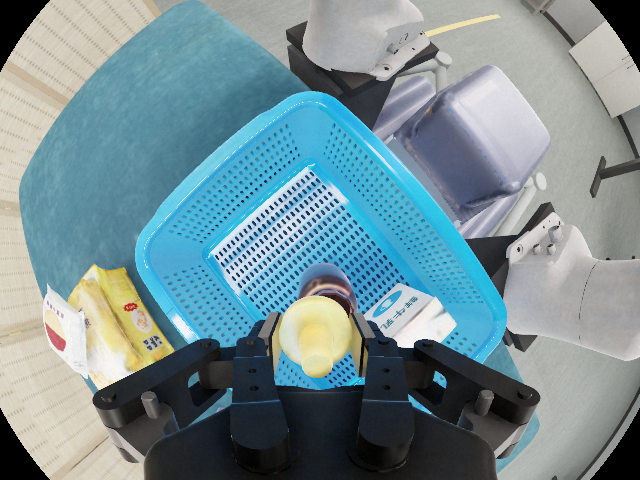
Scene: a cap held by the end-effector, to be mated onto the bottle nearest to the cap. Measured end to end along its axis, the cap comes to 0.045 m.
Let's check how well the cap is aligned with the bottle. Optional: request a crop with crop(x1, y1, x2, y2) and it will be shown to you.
crop(230, 260, 380, 410)
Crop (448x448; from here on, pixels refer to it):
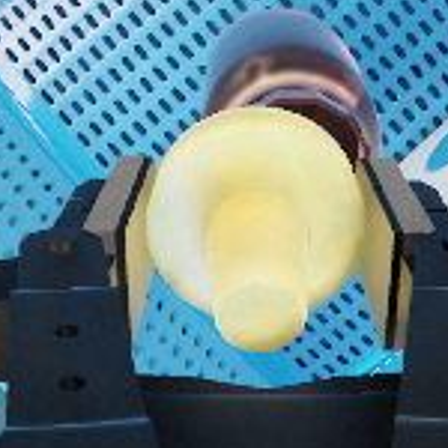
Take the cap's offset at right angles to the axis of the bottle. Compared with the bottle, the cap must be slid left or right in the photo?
Right
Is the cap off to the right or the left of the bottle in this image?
The left
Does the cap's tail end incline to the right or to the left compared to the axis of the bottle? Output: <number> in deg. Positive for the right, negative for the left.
1
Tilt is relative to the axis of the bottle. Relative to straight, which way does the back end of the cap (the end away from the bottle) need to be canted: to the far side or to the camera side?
Camera side
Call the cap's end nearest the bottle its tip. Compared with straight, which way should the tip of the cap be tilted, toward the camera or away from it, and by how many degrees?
Away from the camera, 5°
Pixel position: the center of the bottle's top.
(298, 168)
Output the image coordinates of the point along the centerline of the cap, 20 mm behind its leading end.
(257, 246)
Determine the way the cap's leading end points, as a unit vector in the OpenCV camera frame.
[-0.03, -0.05, 1.00]
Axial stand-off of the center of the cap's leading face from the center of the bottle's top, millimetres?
Hard to tell from this far: about 14 to 32 mm. A closer look would help.
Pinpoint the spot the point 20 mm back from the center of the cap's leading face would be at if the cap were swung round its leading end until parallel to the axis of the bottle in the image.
(255, 237)
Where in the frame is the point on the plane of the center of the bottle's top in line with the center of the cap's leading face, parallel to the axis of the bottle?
(255, 170)
